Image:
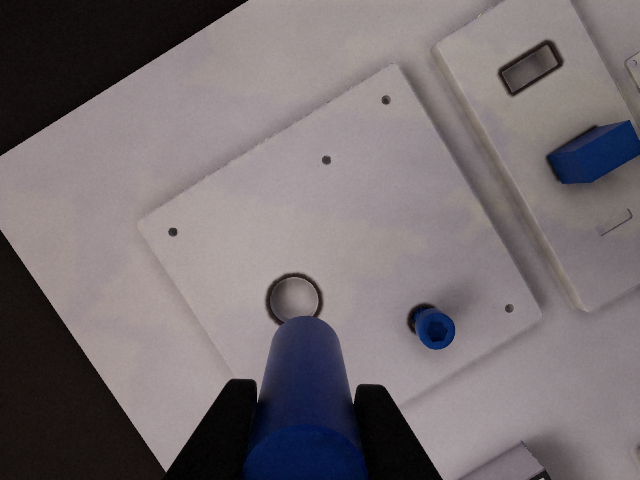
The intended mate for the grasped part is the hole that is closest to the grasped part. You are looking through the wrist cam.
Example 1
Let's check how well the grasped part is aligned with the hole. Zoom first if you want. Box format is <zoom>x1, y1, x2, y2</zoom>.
<zoom>180, 170, 490, 480</zoom>
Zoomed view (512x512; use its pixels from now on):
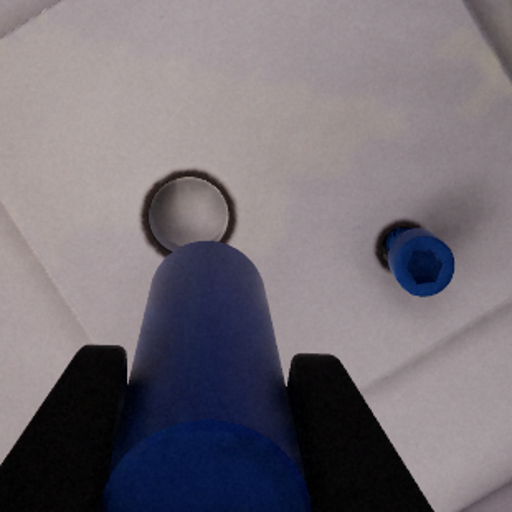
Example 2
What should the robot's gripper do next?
Shift the grasped part 4.4 mm to the left and 4.8 mm toward the bottom of the picture. Then push it straight in.
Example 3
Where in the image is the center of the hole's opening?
[188, 217]
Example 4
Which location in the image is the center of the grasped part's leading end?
[207, 297]
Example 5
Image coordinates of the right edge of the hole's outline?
[228, 216]
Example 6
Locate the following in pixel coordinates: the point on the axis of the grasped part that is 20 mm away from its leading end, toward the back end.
[208, 359]
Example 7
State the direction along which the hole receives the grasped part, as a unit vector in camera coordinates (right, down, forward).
[-0.03, -0.09, 1.00]
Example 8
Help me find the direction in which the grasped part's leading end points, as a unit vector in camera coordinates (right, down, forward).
[-0.03, -0.11, 0.99]
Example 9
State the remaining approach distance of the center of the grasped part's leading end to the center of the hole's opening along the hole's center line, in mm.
Hard to tell from nearly end-on: about 69 to 88 mm. A look from the side would help.
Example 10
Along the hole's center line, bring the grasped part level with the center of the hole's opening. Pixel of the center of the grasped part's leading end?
[208, 195]
